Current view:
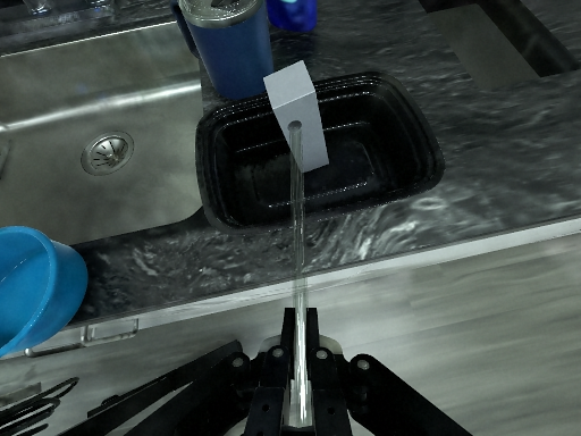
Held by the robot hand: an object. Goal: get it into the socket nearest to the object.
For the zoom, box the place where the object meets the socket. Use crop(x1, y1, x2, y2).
crop(230, 90, 350, 210)
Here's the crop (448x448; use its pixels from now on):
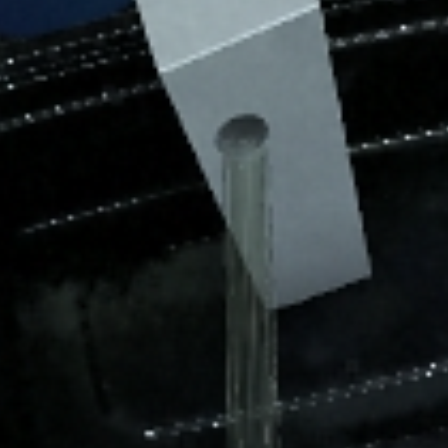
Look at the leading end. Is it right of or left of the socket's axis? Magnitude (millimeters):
Left, 0.2 mm
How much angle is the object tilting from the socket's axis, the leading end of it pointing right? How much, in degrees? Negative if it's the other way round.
14
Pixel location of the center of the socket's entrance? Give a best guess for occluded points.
[241, 136]
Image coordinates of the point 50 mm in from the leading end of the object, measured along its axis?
[251, 352]
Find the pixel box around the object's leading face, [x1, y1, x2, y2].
[222, 136, 268, 166]
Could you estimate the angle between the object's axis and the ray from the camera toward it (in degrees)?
52 deg
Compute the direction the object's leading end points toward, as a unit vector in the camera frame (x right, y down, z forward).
[-0.02, -0.96, 0.29]
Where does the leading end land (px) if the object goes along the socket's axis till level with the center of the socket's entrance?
[241, 138]
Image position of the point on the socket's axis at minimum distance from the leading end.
[246, 149]
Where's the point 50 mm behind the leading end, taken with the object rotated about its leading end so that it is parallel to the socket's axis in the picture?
[308, 336]
